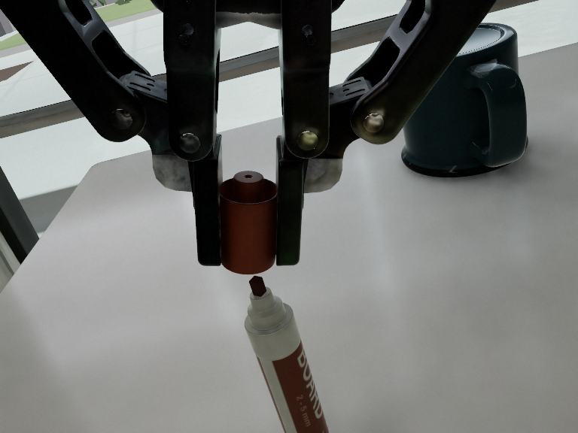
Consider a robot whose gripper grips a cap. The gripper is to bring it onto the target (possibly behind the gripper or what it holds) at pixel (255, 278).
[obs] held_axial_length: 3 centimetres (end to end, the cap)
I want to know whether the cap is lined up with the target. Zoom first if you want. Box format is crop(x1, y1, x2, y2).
crop(150, 180, 310, 340)
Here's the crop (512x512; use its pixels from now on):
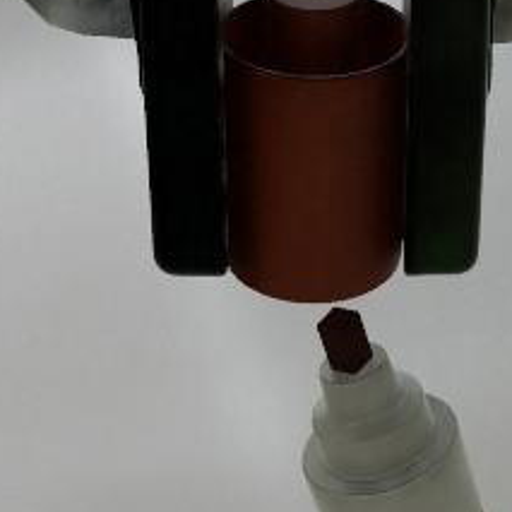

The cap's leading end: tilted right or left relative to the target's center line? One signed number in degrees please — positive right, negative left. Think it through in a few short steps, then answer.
Leading end at (313, 254)
20 mm back along its center line: (314, 84)
If it were straight, that would be at (257, 88)
The difference has a component of 56.0 px right
At about 10.23 px/mm, that's 56.0 / 10.23 = 5.5 mm
Its back end leans asin(5.5 / 20) = 16° that way, so its leading end points left
Final answer: -16

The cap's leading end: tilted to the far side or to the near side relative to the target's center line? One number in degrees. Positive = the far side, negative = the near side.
4

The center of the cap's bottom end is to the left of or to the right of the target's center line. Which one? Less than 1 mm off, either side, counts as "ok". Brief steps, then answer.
Leading end at (313, 254), target at (337, 317)
Gap along the axis ≈ 8.5 mm
Pushed straight on, it lands at (335, 319)
Its miss has a component of 2.5 px left
Scale that way ≈ 9.51 px/mm
Offset = 2.5 / 9.51 = 0.3 mm
Final answer: ok

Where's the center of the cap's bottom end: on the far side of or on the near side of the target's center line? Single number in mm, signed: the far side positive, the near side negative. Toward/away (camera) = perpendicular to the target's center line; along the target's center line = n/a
-0.3

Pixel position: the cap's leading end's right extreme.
(399, 245)

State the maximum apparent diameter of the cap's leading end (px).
176

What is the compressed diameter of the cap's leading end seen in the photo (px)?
99

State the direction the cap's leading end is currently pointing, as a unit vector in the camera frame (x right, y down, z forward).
[-0.04, 0.87, 0.49]
